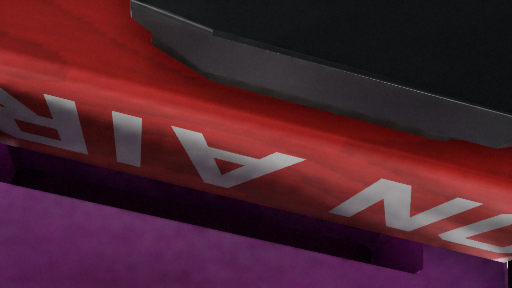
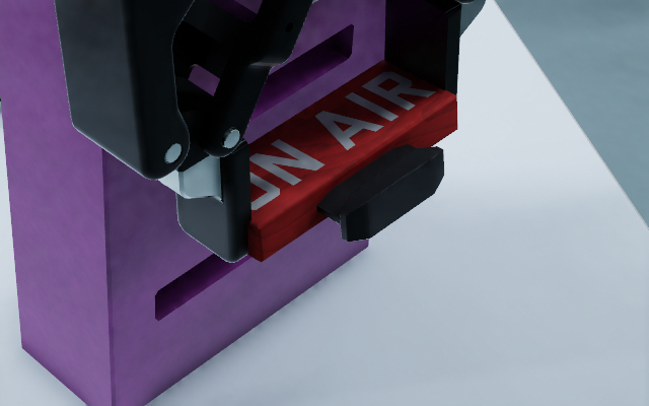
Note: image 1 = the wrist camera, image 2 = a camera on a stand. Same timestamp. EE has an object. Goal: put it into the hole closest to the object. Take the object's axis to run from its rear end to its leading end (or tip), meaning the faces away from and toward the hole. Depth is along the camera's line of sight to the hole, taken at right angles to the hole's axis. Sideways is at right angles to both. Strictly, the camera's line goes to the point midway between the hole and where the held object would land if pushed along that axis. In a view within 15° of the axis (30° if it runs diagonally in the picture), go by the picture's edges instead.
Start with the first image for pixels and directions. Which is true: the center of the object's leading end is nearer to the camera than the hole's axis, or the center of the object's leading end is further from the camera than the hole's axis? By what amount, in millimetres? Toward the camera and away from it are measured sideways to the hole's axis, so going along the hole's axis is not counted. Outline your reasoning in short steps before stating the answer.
The first image: leading end at x=267, y=165, hole at x=214, y=192
The second image: leading end at x=287, y=135, hole at x=256, y=100
Let g be the gap along the axis, d the offset away from the first image's camera, and s the offset to the right in the first image
s ≈ 5.4 mm
In the first image it looks 6.2 mm out along the axis: 0.42 g + 0.91 d - 0.06 s = 6.2
In the second image it looks 12.1 mm out along the axis: 0.85 g + 0.32 d - 0.41 s = 12.1
Solving: g = 17.1 mm, d = -0.7 mm
Final answer: Nearer, 0.7 mm
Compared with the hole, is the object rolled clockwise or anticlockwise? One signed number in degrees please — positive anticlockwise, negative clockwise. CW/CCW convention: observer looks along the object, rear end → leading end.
0
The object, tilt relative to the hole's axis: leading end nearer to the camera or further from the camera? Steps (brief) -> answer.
Leading end at x=267, y=165
30 mm back along its center line: x=340, y=73
If it were straight, that would be at x=344, y=28
The difference has a component of 39.3 px nearer to the camera
At about 8.16 px/mm, that's 39.3 / 8.16 = 4.8 mm
Its rear end leans asin(4.8 / 30) = 9° that way, so its leading end points further from the camera
Final answer: Further
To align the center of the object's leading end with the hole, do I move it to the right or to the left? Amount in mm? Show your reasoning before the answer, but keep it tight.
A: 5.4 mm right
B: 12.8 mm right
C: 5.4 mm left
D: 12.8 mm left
Leading end at x=267, y=165, hole at x=214, y=192
Gap along the axis ≈ 17.0 mm
Pushed straight in, it lands at x=242, y=209
Its miss has a component of 32.8 px to the right
Scale that way ≈ 6.04 px/mm
Offset = 32.8 / 6.04 = 5.4 mm
Final answer: C
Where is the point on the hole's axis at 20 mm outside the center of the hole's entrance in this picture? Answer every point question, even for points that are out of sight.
x=238, y=135
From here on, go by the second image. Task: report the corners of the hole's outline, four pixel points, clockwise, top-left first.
x=153, y=147, x=354, y=22, x=351, y=56, x=153, y=182
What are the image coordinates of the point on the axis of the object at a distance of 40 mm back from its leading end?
x=398, y=196
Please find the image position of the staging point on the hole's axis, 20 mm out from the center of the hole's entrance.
x=309, y=137
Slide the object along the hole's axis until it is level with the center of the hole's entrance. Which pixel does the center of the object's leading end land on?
x=243, y=103
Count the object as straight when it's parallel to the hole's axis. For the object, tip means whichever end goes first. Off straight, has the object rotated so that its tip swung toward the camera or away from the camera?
Away from the camera
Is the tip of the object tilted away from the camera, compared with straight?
Yes
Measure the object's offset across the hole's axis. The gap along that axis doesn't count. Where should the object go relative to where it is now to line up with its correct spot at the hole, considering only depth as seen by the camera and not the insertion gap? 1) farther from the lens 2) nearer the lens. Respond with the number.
1
